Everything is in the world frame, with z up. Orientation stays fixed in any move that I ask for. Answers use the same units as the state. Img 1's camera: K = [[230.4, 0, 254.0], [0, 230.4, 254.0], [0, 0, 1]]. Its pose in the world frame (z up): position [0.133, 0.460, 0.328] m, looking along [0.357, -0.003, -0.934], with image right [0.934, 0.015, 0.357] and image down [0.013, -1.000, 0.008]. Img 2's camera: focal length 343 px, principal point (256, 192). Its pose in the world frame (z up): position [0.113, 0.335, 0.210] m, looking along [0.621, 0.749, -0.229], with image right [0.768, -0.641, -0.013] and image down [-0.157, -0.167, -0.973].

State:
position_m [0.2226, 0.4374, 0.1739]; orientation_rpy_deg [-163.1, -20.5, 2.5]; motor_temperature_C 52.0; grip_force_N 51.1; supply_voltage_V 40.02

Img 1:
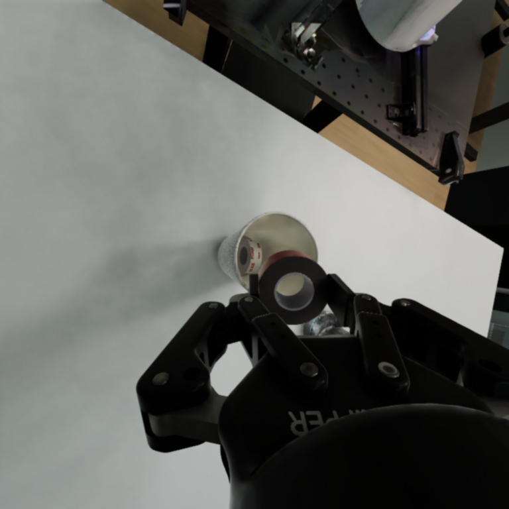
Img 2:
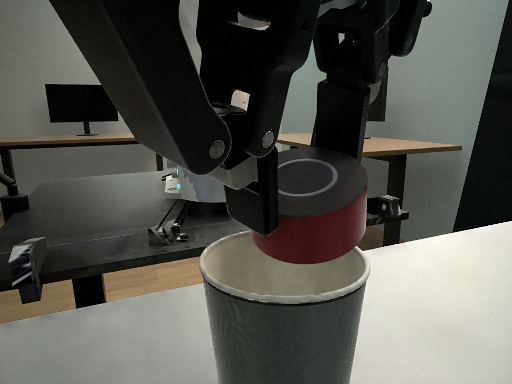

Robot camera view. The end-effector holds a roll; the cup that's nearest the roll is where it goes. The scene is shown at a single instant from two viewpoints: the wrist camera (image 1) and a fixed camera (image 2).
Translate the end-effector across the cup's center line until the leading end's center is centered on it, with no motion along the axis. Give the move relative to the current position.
[0.0036, 0.0190, 0.0000]

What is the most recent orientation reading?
[-163.1, -20.5, 2.5]
